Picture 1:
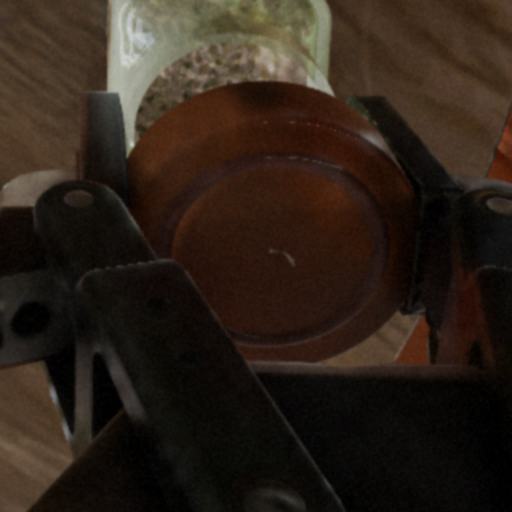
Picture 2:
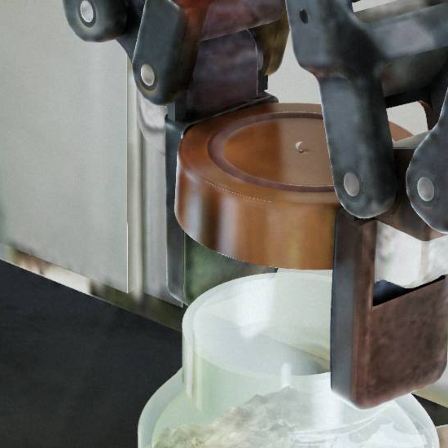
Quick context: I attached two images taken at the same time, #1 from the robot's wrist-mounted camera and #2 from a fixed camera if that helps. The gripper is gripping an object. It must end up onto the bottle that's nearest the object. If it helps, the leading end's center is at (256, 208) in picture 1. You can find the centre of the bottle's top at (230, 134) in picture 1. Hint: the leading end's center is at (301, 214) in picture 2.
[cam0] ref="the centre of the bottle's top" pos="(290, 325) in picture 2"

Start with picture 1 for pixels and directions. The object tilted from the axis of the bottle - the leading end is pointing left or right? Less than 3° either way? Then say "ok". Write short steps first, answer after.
Leading end at (256, 208)
10 mm back along its center line: (268, 245)
If it were straight, that would be at (266, 241)
The difference has a component of 0.3 px right
At about 6.82 px/mm, that's 0.3 / 6.82 = 0.0 mm
Its back end leans asin(0.0 / 10) = 0° that way
Answer: ok
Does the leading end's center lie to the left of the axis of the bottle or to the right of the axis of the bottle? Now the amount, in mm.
right, 0.4 mm
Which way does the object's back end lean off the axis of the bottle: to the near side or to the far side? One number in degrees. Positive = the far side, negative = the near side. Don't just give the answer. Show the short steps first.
Leading end at (256, 208)
10 mm back along its center line: (268, 245)
If it were straight, that would be at (266, 241)
The difference has a component of 4.1 px to the far side
At about 5.92 px/mm, that's 4.1 / 5.92 = 0.7 mm
Its back end leans asin(0.7 / 10) = 4° that way, so its leading end points to the near side
Answer: 4
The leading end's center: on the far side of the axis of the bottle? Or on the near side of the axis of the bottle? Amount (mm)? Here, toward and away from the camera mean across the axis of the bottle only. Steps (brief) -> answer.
Picture 1: leading end at (256, 208), bottle at (230, 134)
Picture 2: leading end at (301, 214), bottle at (290, 325)
Let g be the gap along the axis, d the offset away from picture 1's camera, and s the offset to the right in picture 1
s ≈ 0.4 mm
In picture 1 it looks 12.2 mm out along the axis: 0.43 g + 0.9 d = 12.2
In picture 2 it looks 19.5 mm out along the axis: 0.86 g + 0.43 d + 0.26 s = 19.5
Solving: g = 20.7 mm, d = 3.7 mm
Answer: far side, 3.7 mm
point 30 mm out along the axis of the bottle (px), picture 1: (256, 219)
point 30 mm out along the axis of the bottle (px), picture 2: (293, 175)
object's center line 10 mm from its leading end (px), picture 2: (304, 162)
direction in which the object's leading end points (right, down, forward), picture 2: [-0.06, 0.90, 0.42]
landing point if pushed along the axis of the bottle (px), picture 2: (299, 315)
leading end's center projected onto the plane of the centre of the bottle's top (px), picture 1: (238, 151)
